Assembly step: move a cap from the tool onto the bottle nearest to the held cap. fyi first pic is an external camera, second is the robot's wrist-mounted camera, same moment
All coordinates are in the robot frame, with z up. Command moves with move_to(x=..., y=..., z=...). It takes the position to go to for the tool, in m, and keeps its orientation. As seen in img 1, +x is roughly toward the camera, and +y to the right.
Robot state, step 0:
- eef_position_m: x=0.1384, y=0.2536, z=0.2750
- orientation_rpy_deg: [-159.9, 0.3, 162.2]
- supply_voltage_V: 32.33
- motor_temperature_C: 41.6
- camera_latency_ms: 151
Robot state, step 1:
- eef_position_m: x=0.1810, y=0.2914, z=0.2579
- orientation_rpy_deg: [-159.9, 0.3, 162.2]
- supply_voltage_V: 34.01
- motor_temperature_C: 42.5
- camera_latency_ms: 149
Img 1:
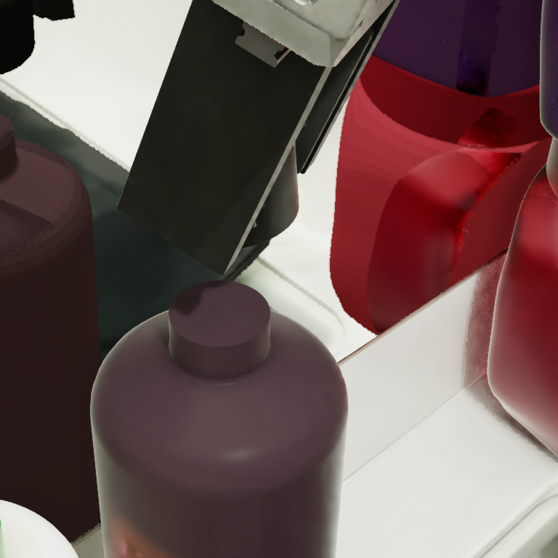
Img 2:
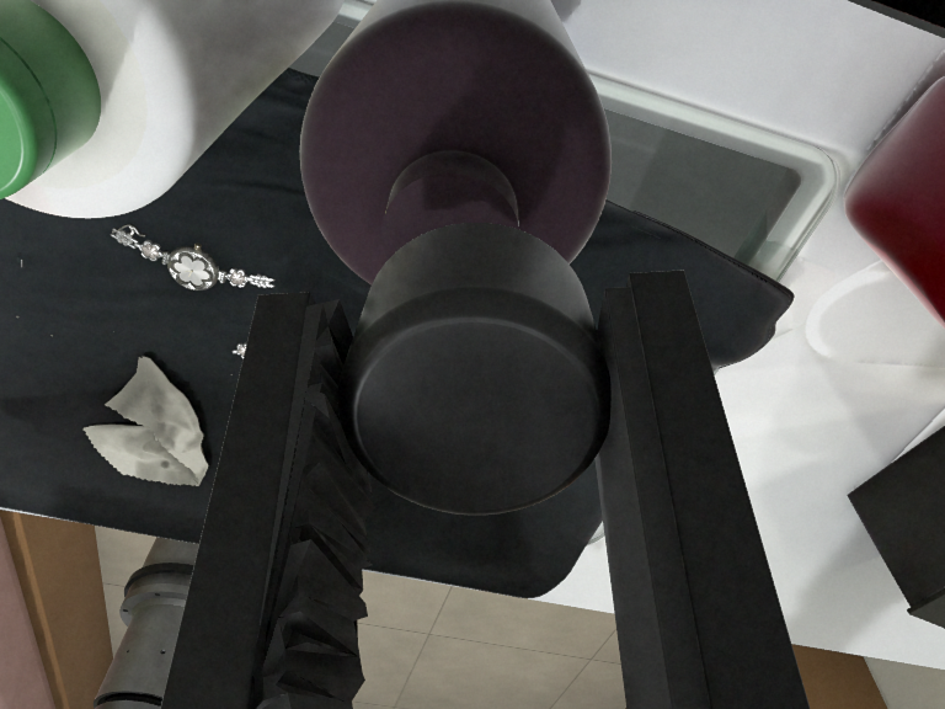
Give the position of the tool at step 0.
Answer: x=0.1384, y=0.2536, z=0.2750

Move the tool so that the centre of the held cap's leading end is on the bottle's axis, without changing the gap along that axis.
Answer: move_to(x=0.1859, y=0.2898, z=0.2579)

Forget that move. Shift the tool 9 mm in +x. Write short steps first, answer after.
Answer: Now at x=0.1810, y=0.2914, z=0.2579
Move by x=0.0090, y=0.0000, z=0.0000
x: 0.1810 + 0.0090 = 0.1900
y: 0.2914 + 0.0000 = 0.2914
z: 0.2579 + 0.0000 = 0.2579
So: move_to(x=0.1900, y=0.2914, z=0.2579)
